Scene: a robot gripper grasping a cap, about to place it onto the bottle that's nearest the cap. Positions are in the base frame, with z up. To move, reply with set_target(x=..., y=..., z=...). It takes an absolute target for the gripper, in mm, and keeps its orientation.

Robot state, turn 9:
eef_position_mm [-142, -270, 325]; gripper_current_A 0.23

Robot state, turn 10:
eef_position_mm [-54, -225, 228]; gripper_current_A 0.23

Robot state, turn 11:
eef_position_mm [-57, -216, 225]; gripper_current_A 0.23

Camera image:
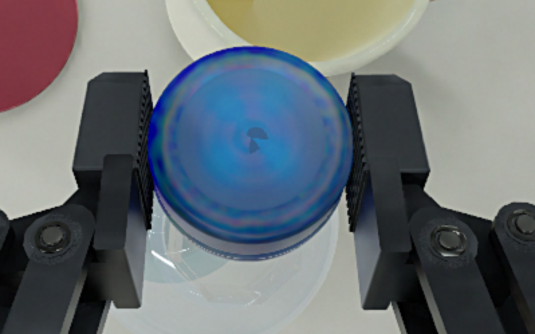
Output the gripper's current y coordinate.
-216
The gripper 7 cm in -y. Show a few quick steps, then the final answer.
Now at [-57, -216, 225]
Move by [0, -70, 0]
x: -57 + 0 = -57
y: -216 - 70 = -286
z: 225 + 0 = 225
Answer: set_target(x=-57, y=-286, z=225)
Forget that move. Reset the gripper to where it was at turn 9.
set_target(x=-142, y=-270, z=325)
